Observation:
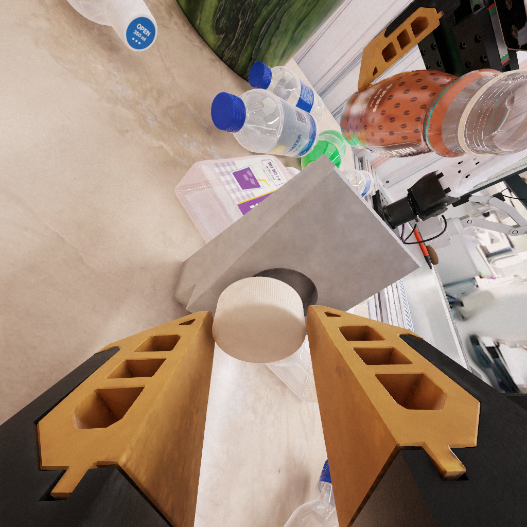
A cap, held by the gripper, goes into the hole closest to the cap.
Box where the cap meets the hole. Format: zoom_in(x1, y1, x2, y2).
zoom_in(180, 170, 380, 370)
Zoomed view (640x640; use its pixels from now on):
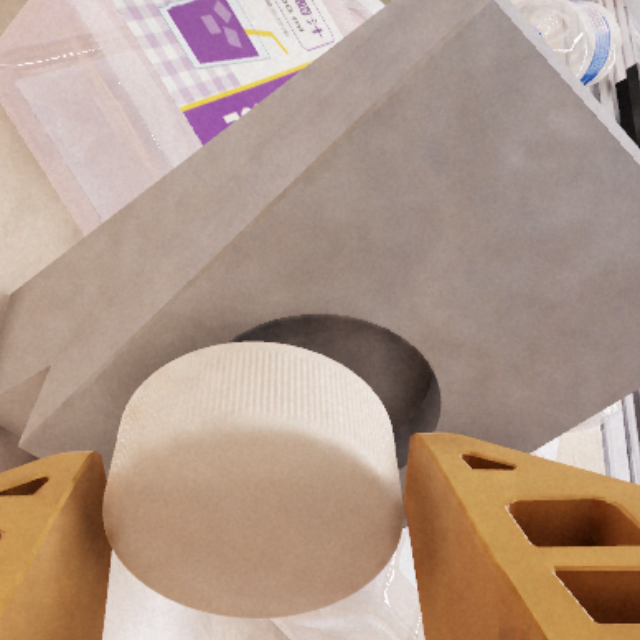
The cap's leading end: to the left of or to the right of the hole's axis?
Left
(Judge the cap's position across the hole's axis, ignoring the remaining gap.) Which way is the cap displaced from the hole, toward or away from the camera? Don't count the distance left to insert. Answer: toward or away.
toward
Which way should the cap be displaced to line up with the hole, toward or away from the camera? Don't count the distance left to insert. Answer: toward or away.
away
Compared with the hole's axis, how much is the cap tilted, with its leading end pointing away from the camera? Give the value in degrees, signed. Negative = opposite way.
2
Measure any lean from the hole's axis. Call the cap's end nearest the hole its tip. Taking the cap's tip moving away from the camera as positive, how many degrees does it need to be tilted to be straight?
-2°
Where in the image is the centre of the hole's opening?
(316, 412)
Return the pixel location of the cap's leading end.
(256, 449)
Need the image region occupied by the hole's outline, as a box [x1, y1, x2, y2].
[195, 314, 441, 492]
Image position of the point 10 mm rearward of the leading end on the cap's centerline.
(253, 509)
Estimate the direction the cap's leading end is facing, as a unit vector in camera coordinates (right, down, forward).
[0.02, -0.55, 0.84]
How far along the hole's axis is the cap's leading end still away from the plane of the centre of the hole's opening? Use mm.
12.3 mm
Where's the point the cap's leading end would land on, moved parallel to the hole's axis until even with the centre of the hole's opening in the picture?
(259, 386)
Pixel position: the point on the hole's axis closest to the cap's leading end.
(318, 476)
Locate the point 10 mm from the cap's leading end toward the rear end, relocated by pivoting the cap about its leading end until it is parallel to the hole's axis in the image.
(252, 511)
